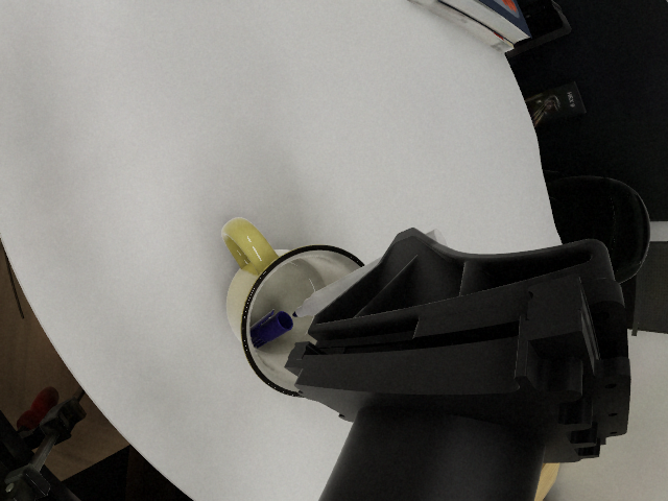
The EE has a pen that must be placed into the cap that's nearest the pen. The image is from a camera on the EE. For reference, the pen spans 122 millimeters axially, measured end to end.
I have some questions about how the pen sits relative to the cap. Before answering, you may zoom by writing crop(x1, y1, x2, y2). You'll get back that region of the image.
crop(230, 260, 340, 370)
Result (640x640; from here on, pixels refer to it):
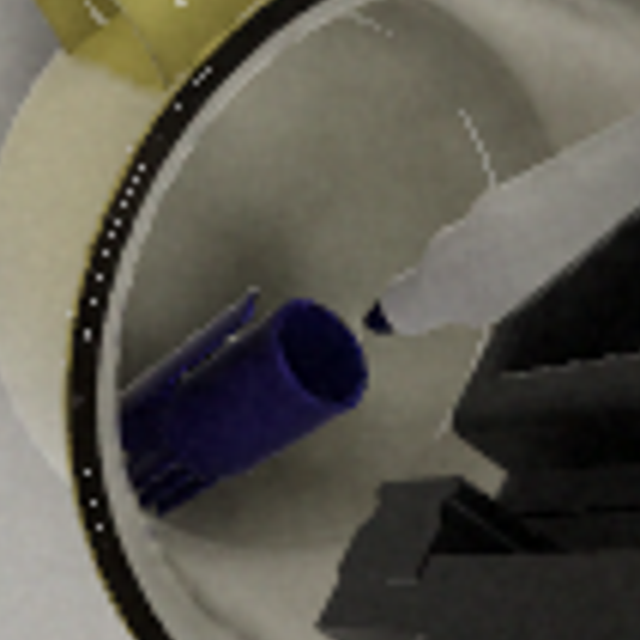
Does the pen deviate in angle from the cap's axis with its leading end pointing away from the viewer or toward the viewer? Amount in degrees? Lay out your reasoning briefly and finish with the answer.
Leading end at [367, 325]
30 mm back along its center line: [524, 248]
If it were straight, that would be at [532, 214]
The difference has a component of 21.9 px toward the viewer
At about 4.78 px/mm, that's 21.9 / 4.78 = 4.6 mm
Its back end leans asin(4.6 / 30) = 9° that way, so its leading end points away from the viewer
Final answer: 9° away
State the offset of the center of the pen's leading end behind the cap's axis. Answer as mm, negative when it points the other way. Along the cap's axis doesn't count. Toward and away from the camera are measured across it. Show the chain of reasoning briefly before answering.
Leading end at [367, 325], cap at [321, 354]
Gap along the axis ≈ 5.4 mm
Pushed straight in, it lands at [341, 343]
Its miss has a component of 22.4 px away from the viewer
Scale that way ≈ 5.13 px/mm
Offset = 22.4 / 5.13 = 4.4 mm
Final answer: 4.4
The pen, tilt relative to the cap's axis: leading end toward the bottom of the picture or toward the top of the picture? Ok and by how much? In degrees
5° up
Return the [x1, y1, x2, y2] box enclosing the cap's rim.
[280, 306, 361, 402]
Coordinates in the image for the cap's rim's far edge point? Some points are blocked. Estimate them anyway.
[349, 335]
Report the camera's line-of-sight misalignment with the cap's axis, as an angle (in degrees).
49
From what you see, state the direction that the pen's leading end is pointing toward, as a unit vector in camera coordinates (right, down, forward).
[-0.69, 0.44, 0.58]
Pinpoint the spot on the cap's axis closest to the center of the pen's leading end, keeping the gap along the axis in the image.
[348, 336]
